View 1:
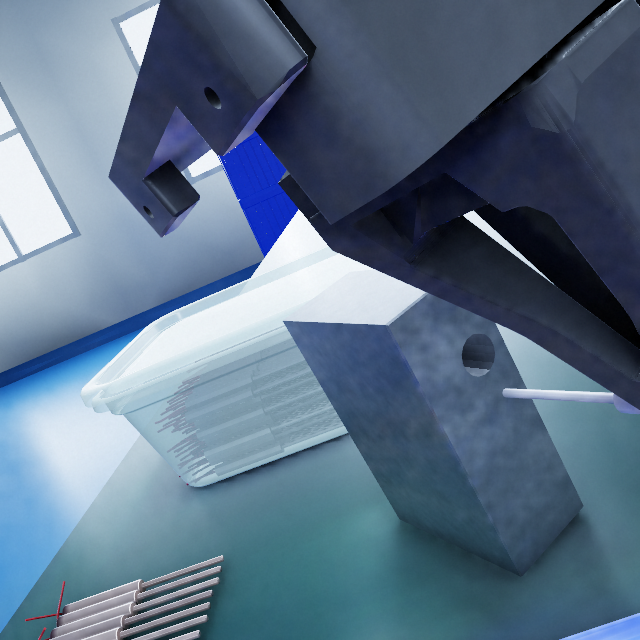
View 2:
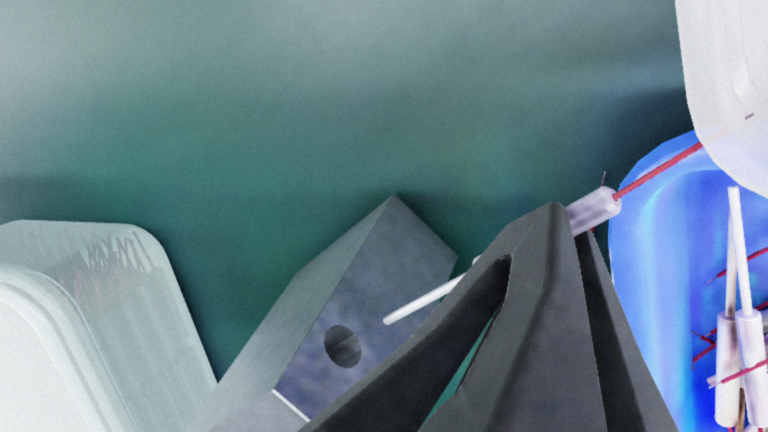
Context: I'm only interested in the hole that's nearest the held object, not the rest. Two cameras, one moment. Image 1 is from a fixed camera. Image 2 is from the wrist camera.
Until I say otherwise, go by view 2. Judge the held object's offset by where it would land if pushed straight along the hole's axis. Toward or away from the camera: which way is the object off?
Away from the camera
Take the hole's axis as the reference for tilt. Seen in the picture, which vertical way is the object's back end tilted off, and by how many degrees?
Down, 2°
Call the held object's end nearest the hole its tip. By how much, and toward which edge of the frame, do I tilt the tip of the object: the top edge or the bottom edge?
2° toward the bottom edge
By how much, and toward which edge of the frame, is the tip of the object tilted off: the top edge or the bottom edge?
2° toward the top edge
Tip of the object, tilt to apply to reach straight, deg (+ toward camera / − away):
5°
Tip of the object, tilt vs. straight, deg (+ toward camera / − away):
-5°
